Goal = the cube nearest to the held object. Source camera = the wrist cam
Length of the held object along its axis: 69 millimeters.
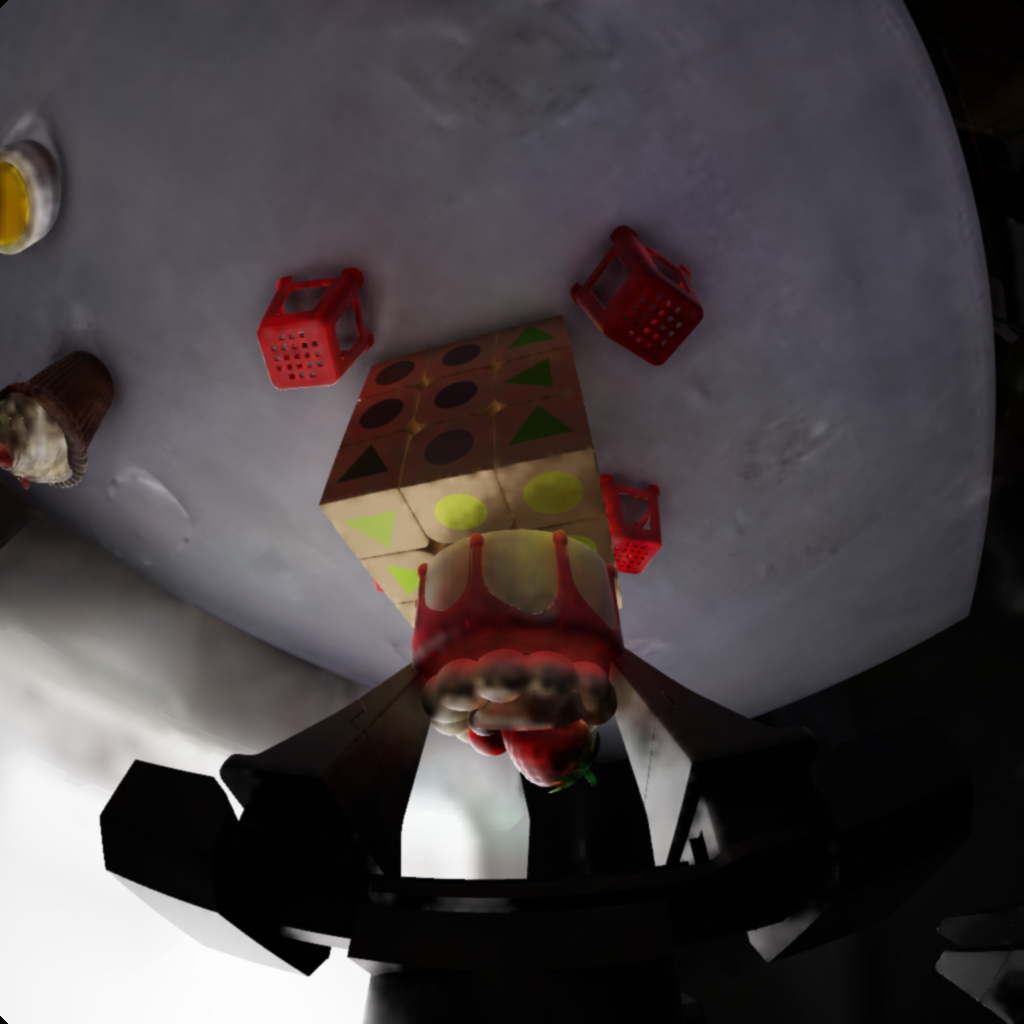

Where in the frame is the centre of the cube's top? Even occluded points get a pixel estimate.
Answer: (488, 566)

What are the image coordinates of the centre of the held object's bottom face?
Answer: (513, 587)

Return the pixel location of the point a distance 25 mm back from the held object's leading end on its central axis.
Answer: (516, 653)

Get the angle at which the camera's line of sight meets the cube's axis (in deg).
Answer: 53

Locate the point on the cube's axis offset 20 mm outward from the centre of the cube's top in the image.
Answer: (487, 615)

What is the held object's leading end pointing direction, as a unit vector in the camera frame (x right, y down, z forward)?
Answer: [-0.03, -0.73, 0.68]

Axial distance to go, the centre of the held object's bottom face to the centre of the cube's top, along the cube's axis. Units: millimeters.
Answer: 9.3 mm

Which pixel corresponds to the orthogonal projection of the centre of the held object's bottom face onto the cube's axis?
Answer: (487, 588)

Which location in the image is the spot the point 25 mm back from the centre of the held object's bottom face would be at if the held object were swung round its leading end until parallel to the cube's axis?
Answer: (515, 653)

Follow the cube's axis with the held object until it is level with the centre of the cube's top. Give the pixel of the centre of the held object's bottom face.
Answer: (513, 565)

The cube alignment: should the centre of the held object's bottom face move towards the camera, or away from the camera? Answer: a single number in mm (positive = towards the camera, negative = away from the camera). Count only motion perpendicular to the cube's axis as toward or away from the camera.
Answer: -0.7

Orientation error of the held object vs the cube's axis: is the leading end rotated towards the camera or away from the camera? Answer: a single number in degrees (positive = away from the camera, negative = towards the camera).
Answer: 0
